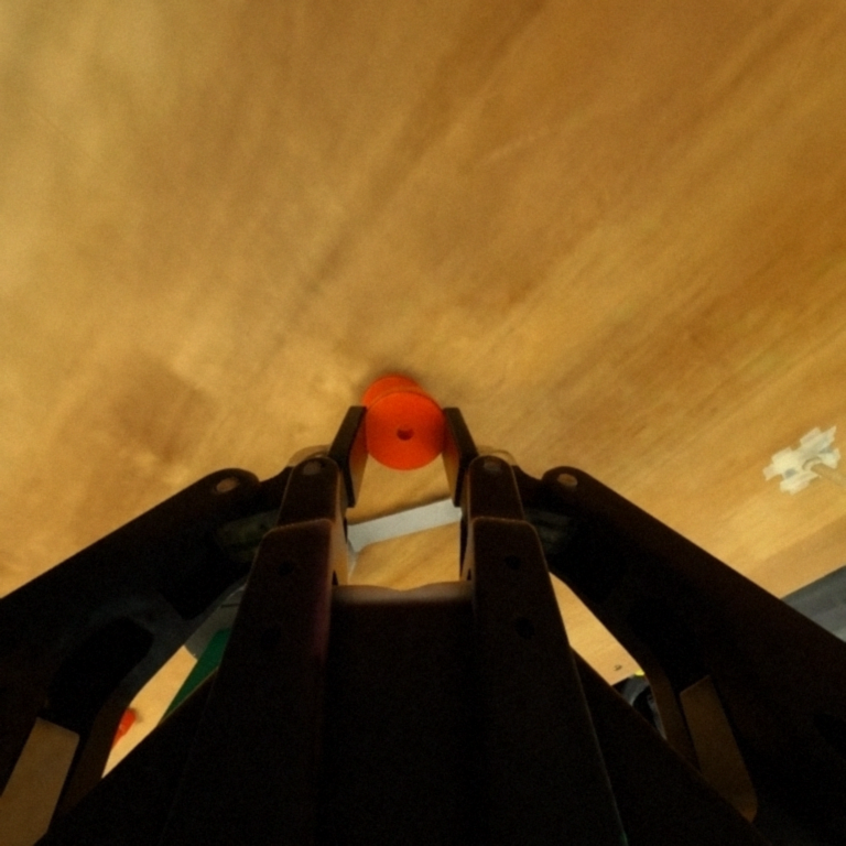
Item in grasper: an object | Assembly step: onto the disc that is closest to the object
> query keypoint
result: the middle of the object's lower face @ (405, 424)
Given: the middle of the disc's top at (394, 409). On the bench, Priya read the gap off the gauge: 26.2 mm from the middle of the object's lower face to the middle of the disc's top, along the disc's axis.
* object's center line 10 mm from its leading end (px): (405, 433)
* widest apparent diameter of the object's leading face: 80 px
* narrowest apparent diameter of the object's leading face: 74 px
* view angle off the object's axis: 22 deg
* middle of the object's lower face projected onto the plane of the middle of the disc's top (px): (406, 407)
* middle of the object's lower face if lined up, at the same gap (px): (391, 427)

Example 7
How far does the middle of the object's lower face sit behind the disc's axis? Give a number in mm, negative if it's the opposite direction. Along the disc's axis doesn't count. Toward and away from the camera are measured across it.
-1.8

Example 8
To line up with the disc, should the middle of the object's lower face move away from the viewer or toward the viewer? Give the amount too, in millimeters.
away, 1.8 mm
